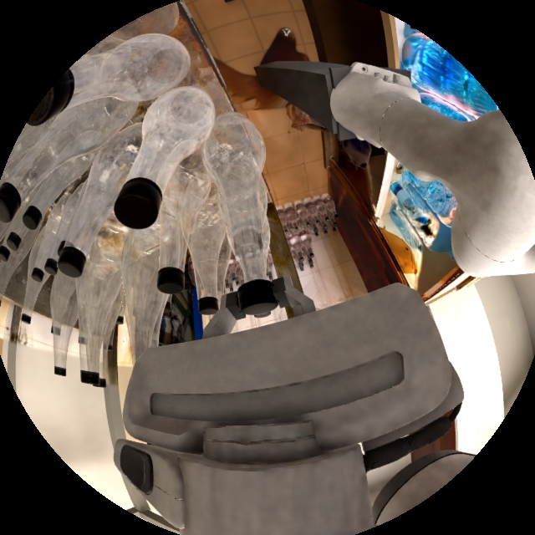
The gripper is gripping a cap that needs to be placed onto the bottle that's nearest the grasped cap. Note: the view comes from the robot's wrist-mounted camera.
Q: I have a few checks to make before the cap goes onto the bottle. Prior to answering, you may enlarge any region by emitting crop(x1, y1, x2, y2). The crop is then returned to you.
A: crop(220, 210, 330, 320)
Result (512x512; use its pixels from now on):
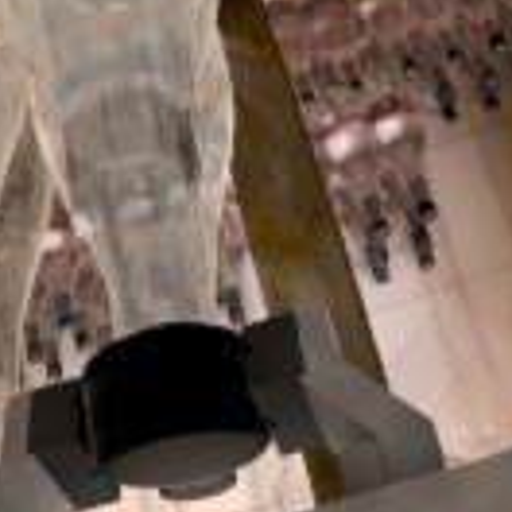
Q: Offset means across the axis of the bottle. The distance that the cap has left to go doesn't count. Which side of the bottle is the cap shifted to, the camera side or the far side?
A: The far side, 11.9 mm.
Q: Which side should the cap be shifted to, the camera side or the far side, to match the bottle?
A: The camera side, 11.9 mm.
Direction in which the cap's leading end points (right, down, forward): [-0.19, -0.85, 0.50]
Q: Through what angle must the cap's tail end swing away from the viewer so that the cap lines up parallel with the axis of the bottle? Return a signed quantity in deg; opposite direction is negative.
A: 0
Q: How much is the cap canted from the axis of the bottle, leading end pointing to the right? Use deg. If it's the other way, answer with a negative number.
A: 0
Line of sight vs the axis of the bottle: 55°
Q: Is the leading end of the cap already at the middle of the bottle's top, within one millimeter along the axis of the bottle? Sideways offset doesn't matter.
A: No
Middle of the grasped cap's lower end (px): (167, 364)
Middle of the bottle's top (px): (135, 191)
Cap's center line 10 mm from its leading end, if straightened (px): (177, 418)
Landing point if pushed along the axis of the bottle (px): (142, 228)
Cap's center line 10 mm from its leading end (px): (177, 418)
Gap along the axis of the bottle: 28.3 mm
